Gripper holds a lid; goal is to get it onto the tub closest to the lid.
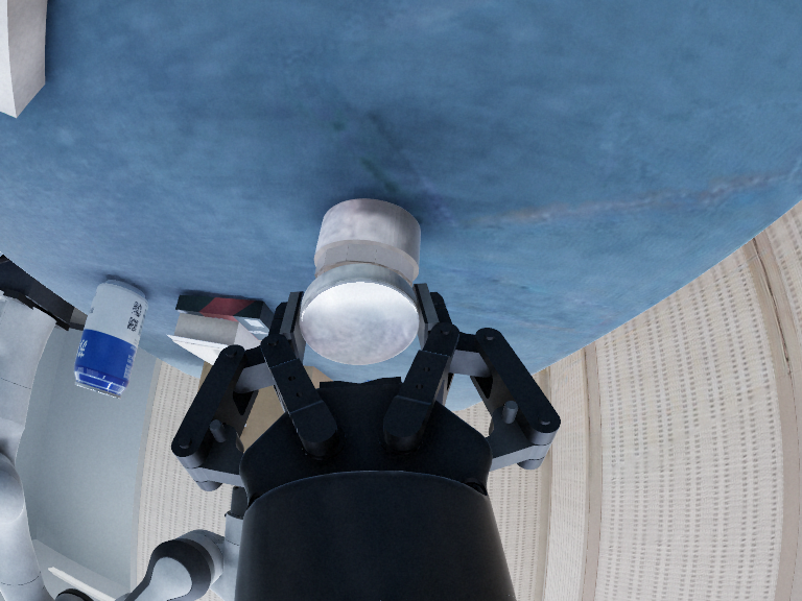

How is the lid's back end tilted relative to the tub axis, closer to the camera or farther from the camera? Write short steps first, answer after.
If it were straight, the lid would be seen about 69° from end-on
It's seen about 42° from end-on
Its back end leans 69 - 42 = 27° closer to the camera, so its leading end points farther from the camera
So: Closer
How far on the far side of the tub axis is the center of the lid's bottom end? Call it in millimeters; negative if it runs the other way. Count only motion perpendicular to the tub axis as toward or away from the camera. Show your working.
Leading end at (359, 309), tub at (363, 284)
Gap along the axis ≈ 15.2 mm
Pushed straight on, it lands at (362, 282)
Its miss has a component of 1.9 px closer to the camera
Scale that way ≈ 0.82 px/mm
Offset = 1.9 / 0.82 = 2.3 mm
So: -2.3
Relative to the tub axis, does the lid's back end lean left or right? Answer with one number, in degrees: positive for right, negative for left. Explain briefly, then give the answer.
Leading end at (359, 309)
10 mm back along its center line: (359, 323)
If it were straight, that would be at (356, 328)
The difference has a component of 2.2 px right
At about 2.05 px/mm, that's 2.2 / 2.05 = 1.1 mm
Its back end leans asin(1.1 / 10) = 6° that way, so its leading end points left
So: +6
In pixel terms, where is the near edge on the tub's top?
(367, 260)
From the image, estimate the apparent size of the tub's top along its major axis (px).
99 px
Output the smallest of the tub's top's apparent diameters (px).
42 px
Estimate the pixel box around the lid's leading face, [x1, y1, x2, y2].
[301, 262, 417, 348]
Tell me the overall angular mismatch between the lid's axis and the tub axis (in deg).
27°
